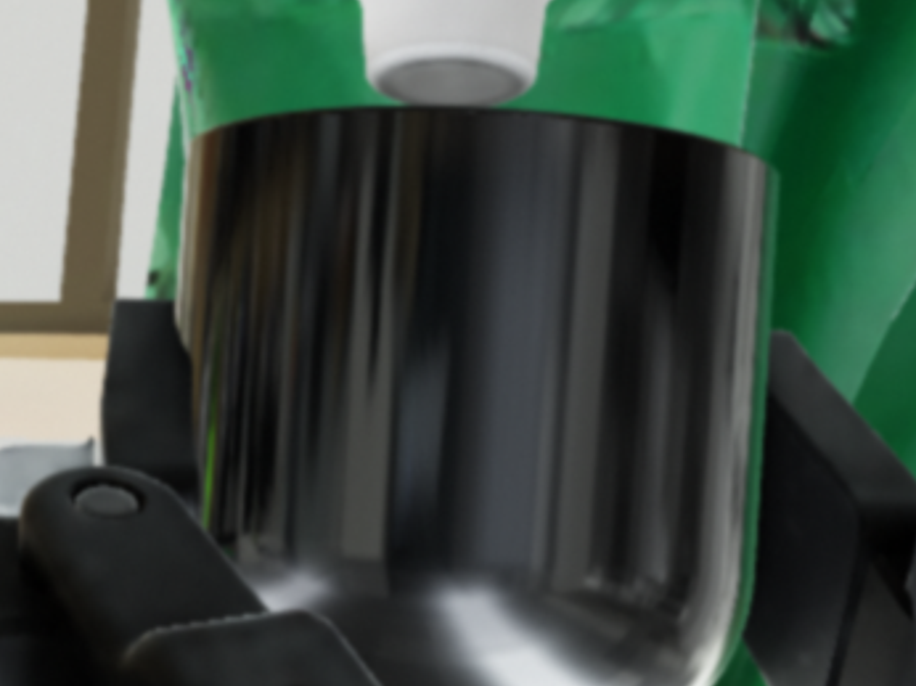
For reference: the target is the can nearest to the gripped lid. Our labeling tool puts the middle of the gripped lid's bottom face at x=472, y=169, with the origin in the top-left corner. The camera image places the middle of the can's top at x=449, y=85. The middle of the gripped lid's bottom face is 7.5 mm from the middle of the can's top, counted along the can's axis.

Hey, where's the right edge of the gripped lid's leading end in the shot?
x=774, y=184
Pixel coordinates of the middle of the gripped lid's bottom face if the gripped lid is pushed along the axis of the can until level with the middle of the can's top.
x=475, y=93
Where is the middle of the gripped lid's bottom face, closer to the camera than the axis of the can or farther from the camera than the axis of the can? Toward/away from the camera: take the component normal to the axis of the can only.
farther
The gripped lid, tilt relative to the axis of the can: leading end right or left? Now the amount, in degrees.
right, 1°
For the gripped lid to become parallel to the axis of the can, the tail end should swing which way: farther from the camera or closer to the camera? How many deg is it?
closer, 6°
